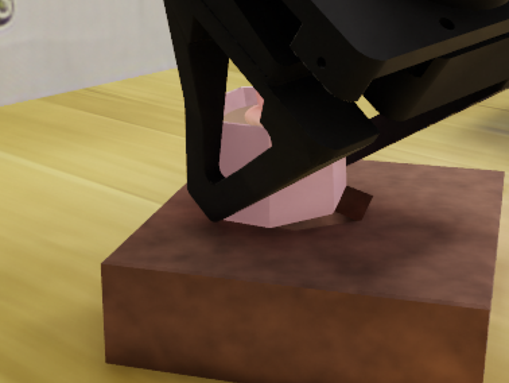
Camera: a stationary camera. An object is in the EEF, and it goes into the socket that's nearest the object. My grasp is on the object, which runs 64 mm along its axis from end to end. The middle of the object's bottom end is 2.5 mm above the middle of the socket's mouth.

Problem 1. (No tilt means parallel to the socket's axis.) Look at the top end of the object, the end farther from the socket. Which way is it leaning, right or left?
Left

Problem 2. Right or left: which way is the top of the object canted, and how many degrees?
Left, 3 degrees

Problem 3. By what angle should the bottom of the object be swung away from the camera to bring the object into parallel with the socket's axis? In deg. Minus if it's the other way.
-4

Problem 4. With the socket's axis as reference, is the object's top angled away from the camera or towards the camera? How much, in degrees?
Towards, 4°

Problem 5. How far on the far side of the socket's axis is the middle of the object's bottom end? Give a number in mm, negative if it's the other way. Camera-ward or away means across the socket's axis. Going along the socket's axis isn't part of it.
-4
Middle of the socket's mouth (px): [293, 200]
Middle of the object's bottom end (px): [271, 196]
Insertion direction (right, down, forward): [0.01, 0.94, 0.34]
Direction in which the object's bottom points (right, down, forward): [0.06, 0.92, 0.39]
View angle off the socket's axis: 71°
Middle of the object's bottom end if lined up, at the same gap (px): [293, 193]
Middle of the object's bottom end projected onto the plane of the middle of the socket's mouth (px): [271, 204]
